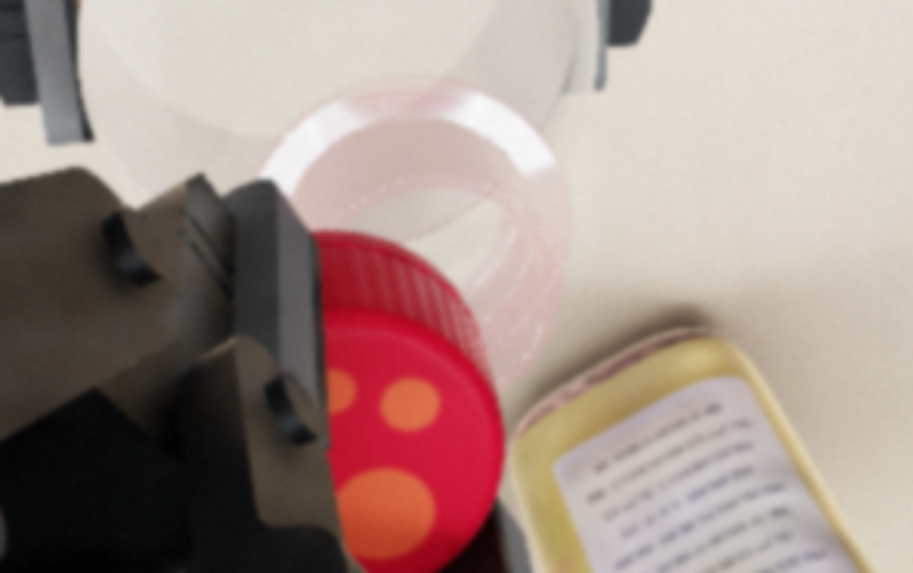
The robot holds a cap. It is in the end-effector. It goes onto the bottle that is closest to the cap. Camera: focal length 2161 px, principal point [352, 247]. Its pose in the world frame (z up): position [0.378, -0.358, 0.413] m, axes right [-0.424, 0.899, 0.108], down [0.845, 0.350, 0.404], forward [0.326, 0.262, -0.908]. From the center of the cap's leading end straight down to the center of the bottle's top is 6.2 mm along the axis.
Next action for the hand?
Shift the cap 11.3 mm to the right and 1.7 mm nearer to the camera. Then guide it straight on.
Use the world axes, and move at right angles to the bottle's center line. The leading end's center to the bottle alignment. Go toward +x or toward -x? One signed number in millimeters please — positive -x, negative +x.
8.5
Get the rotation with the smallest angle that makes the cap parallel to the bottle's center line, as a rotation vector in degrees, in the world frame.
[-1, -1, 0]
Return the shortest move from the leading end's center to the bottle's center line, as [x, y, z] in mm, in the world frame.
[-8.5, 7.7, 0.0]
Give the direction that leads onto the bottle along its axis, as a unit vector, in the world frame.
[0.00, 0.00, -1.00]
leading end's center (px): [323, 378]
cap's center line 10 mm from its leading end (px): [331, 432]
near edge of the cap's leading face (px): [283, 234]
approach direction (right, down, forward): [-0.11, -0.40, 0.91]
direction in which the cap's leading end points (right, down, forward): [-0.08, -0.41, 0.91]
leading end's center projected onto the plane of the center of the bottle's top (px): [317, 347]
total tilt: 2°
